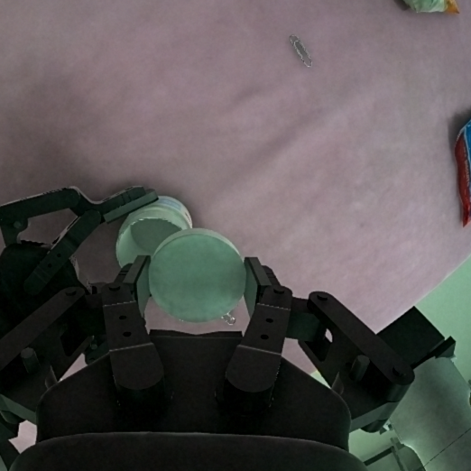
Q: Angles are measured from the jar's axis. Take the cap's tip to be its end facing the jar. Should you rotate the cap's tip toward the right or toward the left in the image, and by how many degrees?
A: Toward the left, 4.1°

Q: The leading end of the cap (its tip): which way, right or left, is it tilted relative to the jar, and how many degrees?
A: Right, 4.1°

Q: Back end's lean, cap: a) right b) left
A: b

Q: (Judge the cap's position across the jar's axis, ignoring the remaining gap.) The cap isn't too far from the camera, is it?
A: Yes, it is.

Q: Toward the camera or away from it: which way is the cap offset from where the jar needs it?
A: Away

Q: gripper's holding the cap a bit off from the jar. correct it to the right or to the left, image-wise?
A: to the left

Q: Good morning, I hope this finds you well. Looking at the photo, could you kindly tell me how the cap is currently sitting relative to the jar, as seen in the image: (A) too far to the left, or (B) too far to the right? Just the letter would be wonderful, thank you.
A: B

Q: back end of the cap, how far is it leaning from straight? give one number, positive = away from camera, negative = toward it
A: -4.2°

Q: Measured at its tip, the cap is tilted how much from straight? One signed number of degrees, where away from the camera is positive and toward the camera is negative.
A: +4.2°
